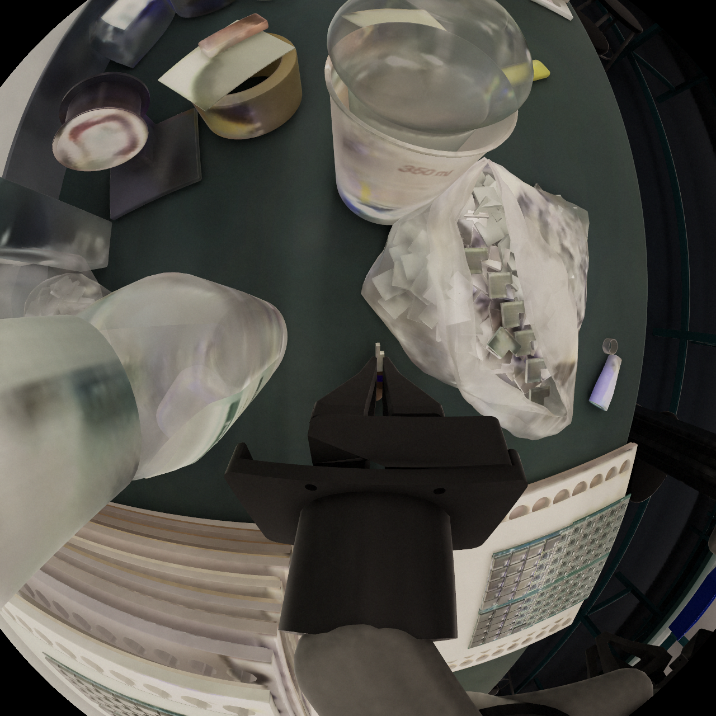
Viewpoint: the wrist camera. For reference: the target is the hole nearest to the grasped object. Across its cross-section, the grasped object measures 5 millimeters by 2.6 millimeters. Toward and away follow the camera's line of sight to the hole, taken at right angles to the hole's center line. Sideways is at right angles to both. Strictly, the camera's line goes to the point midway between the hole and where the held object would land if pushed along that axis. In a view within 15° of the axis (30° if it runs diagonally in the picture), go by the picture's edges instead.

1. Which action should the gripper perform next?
Tilt the grasped object's rear end 21° right and 22° to the near side, pivoting on its leading end. Turn it 3° clockwise, as seen from its rear end. Move the grasped object 4.0 mm right and 1.2 mm to the near side. Then guide it straight in.
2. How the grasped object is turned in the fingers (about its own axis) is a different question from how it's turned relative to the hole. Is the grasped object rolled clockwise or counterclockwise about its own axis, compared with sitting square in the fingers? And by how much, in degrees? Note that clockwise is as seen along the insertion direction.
Hard to tell from this view: somewhere between 10° clockwise and 21° counterclockwise. I'd look again from closer, or from another side.
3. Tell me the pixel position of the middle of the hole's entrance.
(382, 378)
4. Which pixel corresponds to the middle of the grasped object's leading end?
(379, 370)
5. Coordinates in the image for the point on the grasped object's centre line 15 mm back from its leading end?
(380, 351)
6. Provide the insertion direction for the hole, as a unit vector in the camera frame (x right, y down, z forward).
[-0.10, 0.34, 0.93]
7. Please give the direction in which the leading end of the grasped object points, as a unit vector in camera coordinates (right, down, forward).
[0.04, 0.75, 0.66]
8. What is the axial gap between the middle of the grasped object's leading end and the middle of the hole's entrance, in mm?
7.2 mm
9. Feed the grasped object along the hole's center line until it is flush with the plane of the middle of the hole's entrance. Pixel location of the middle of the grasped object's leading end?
(377, 373)
